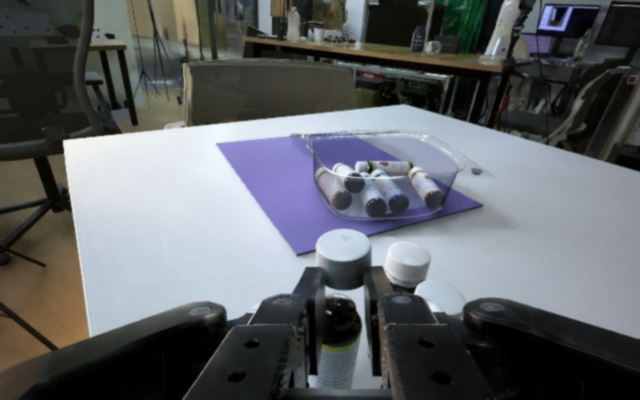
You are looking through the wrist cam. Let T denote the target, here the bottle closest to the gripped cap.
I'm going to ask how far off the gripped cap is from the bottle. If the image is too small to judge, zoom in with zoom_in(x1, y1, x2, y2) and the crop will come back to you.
zoom_in(280, 230, 400, 350)
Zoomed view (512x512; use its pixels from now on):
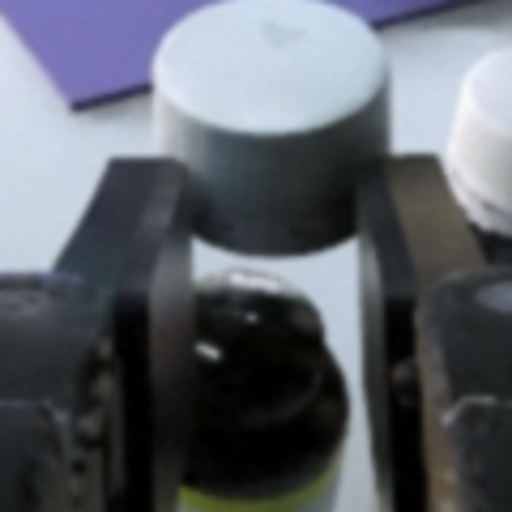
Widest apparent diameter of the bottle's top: 159 px
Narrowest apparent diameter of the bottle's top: 118 px
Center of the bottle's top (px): (246, 326)
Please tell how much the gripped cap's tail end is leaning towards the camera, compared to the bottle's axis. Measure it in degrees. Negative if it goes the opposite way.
1.4
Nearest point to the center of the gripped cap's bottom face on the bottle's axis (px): (266, 164)
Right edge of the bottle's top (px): (326, 339)
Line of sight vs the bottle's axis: 44.5 degrees
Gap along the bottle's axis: 21.0 mm
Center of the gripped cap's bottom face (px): (274, 177)
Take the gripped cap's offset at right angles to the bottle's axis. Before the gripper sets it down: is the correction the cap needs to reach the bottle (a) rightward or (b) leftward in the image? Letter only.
b
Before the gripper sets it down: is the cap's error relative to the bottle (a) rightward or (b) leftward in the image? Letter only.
a
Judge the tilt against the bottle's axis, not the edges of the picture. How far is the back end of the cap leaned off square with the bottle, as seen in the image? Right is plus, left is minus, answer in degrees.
-7.1°
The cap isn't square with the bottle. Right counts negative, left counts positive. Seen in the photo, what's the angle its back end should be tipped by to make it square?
-7.1°
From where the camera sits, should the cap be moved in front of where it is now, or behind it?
behind
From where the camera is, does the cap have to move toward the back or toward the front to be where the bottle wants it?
back
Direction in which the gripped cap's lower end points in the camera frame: [0.06, 0.88, 0.48]
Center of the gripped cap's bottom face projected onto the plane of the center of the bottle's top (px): (253, 340)
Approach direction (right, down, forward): [-0.07, 0.88, 0.47]
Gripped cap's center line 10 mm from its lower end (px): (271, 91)
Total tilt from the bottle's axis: 7.2 degrees
